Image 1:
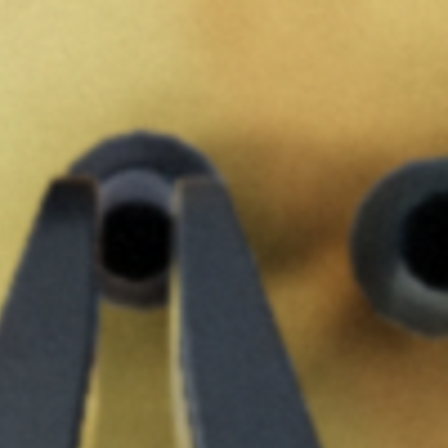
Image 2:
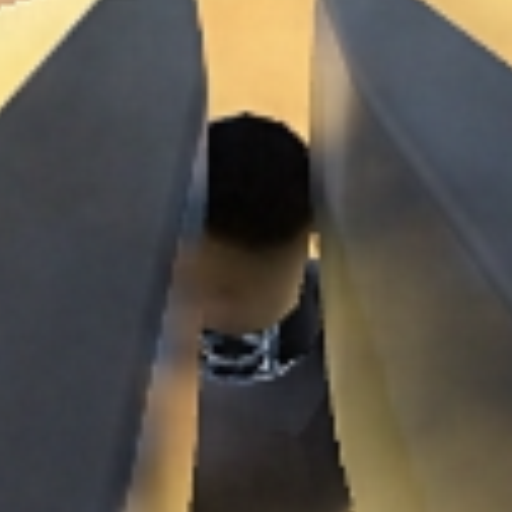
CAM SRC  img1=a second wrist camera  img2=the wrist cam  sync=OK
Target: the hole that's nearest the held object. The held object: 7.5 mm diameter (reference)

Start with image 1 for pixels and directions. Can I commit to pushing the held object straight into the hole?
Not yet. Swing the held object's top 4° to the left and 19° toward the top of the picture, pivoting on its lower end. Then guide it straight in.
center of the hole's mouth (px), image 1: (137, 213)
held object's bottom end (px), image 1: (135, 208)
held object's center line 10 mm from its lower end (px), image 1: (136, 235)
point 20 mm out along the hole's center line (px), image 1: (121, 191)
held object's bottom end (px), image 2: (233, 271)
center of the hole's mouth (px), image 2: (235, 309)
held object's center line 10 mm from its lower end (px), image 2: (246, 198)
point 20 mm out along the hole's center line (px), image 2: (225, 51)
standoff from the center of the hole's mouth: 3.0 mm
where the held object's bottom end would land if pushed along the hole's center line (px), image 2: (235, 306)
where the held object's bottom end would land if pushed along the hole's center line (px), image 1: (137, 211)
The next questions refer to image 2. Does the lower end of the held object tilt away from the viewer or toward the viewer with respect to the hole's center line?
away
